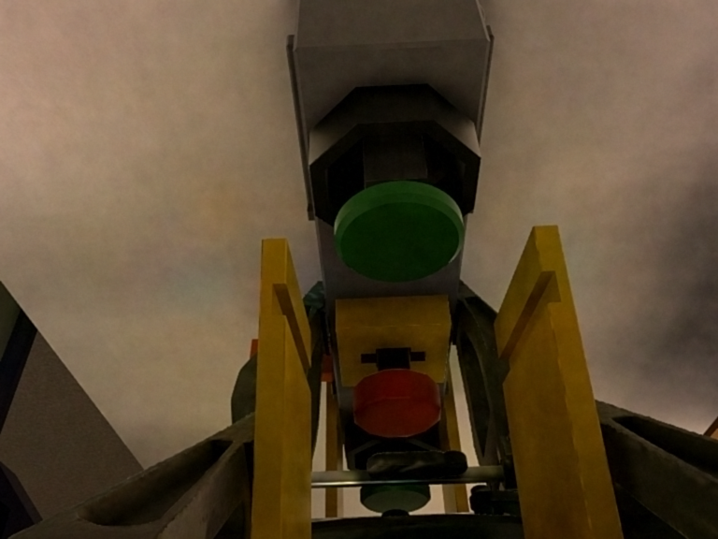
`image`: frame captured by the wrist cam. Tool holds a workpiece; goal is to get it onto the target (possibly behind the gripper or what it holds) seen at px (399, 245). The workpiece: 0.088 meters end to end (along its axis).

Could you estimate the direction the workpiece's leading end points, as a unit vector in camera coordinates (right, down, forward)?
[-0.04, -0.89, 0.46]

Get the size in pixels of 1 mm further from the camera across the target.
2.7

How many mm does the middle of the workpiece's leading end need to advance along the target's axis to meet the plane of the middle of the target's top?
12.6 mm

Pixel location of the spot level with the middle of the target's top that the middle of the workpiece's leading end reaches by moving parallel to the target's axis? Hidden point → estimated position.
x=401, y=246

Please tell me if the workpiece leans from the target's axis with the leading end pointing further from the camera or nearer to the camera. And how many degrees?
13 degrees nearer

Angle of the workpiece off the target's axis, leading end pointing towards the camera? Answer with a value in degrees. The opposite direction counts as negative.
+13

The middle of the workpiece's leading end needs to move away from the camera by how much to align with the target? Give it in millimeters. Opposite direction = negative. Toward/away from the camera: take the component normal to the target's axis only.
-0.4

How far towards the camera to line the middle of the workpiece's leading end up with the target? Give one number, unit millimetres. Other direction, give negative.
+0.4

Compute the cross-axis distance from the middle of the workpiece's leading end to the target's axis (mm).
0.6
